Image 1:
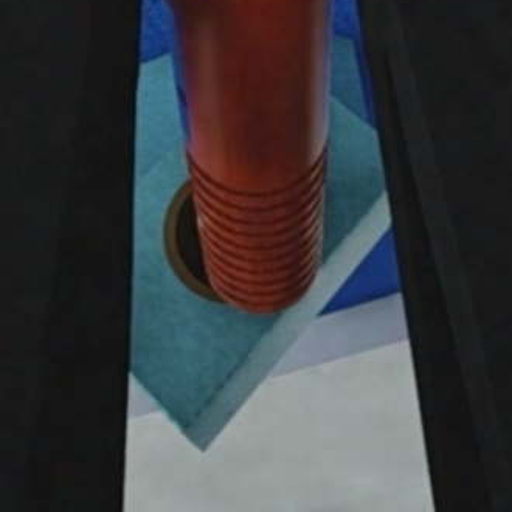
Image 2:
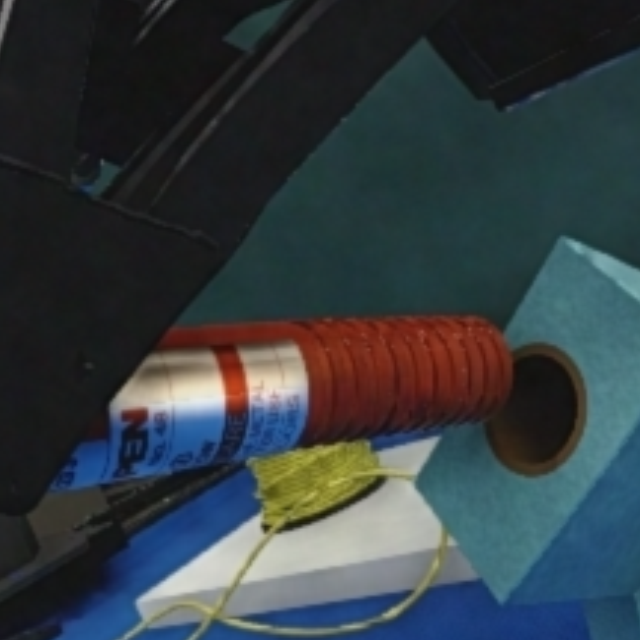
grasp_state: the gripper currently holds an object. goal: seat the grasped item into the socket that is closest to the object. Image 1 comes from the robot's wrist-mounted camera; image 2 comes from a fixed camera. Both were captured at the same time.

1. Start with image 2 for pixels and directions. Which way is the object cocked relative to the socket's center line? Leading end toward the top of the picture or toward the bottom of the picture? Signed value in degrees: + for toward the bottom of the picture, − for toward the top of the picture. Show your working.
Leading end at [475, 369]
50 mm back along its center line: [193, 396]
If it were straight, that would be at [188, 320]
The difference has a component of 75.1 px toward the bottom of the picture
At about 8.19 px/mm, that's 75.1 / 8.19 = 9.2 mm
Its rear end leans asin(9.2 / 50) = 11° that way, so its leading end points toward the top of the picture
So: -11

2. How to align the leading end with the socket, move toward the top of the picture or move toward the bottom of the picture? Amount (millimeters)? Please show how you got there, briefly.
Leading end at [475, 369], socket at [532, 409]
Gap along the axis ≈ 8.3 mm
Pushed straight in, it lands at [509, 376]
Its miss has a component of 28.0 px toward the top of the picture
Scale that way ≈ 6.12 px/mm
Offset = 28.0 / 6.12 = 4.6 mm
So: down, 4.6 mm

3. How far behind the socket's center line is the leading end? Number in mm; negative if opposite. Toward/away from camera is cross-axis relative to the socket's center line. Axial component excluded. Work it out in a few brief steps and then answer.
Image 2: leading end at [475, 369], socket at [532, 409]
Image 1: leading end at [262, 257], socket at [232, 230]
Let g be the gap along the axis, d the offset away from image 2's camera, and s the offset downward in image 2
s ≈ -4.6 mm
In image 2 it looks 9.9 mm out along the axis: 0.63 g + 0.77 d + 0.02 s = 9.9
In image 1 it looks 3.7 mm across the axis (right is positive): 0.91 d + 0.41 s = 3.7
Solving: g = 8.4 mm, d = 6.1 mm
So: 6.1

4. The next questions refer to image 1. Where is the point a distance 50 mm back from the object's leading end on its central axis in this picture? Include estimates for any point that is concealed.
[251, 56]

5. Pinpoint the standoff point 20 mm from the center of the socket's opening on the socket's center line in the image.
[225, 192]

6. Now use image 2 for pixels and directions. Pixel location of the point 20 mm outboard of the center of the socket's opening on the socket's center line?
[445, 394]

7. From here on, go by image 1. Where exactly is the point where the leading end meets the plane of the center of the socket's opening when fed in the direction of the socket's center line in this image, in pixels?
[263, 270]
